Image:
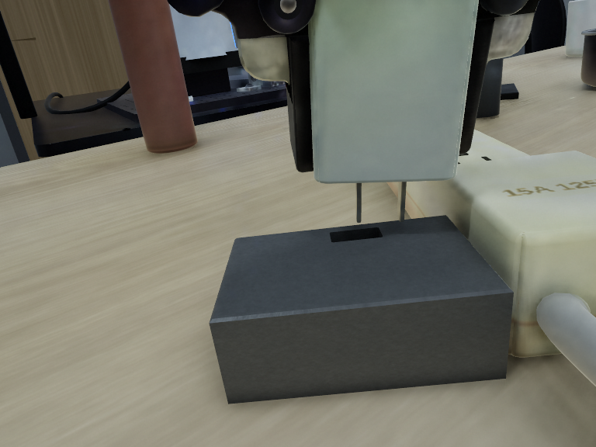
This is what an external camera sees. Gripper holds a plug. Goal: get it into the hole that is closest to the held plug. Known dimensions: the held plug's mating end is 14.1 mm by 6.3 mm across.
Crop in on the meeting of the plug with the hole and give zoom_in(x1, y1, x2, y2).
zoom_in(230, 80, 520, 370)
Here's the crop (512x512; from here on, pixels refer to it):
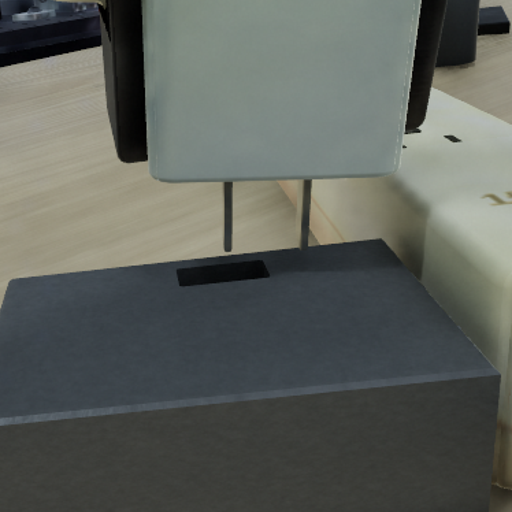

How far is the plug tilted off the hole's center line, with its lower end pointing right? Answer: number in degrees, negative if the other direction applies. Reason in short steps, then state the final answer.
Lower end at (264, 244)
30 mm back along its center line: (267, 69)
If it were straight, that would be at (255, 68)
The difference has a component of 11.0 px right
At about 6.57 px/mm, that's 11.0 / 6.57 = 1.7 mm
Its rear end leans asin(1.7 / 30) = 3° that way, so its lower end points left
So: -3

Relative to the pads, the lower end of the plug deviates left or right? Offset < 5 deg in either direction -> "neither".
neither

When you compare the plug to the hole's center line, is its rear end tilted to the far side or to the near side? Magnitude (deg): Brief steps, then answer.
Lower end at (264, 244)
30 mm back along its center line: (267, 69)
If it were straight, that would be at (255, 68)
The difference has a component of 2.2 px to the near side
At about 1.19 px/mm, that's 2.2 / 1.19 = 1.8 mm
Its rear end leans asin(1.8 / 30) = 3° that way, so its lower end points to the far side
So: 3 deg to the near side

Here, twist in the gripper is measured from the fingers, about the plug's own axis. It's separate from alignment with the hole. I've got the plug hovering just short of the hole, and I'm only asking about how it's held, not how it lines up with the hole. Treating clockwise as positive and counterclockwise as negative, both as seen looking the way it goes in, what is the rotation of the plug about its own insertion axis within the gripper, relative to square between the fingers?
12°

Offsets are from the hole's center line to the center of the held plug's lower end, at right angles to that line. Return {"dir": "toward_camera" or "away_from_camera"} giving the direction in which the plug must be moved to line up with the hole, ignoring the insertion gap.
{"dir": "toward_camera"}

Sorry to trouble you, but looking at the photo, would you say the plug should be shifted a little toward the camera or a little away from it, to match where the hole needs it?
toward

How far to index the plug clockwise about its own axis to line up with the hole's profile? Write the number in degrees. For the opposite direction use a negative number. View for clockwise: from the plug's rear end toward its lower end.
-6

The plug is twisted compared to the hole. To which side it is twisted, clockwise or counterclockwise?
Clockwise

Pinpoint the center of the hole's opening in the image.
(221, 273)

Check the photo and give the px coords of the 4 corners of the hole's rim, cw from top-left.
(175, 269), (262, 259), (270, 277), (179, 287)

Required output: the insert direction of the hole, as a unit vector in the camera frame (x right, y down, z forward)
[0.12, 0.92, 0.39]

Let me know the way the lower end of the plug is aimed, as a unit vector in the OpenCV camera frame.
[0.07, 0.89, 0.45]

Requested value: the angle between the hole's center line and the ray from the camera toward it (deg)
65

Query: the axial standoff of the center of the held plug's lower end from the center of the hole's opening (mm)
3.0

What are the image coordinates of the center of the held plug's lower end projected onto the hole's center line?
(220, 256)

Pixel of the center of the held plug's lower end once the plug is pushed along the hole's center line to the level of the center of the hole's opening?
(264, 260)
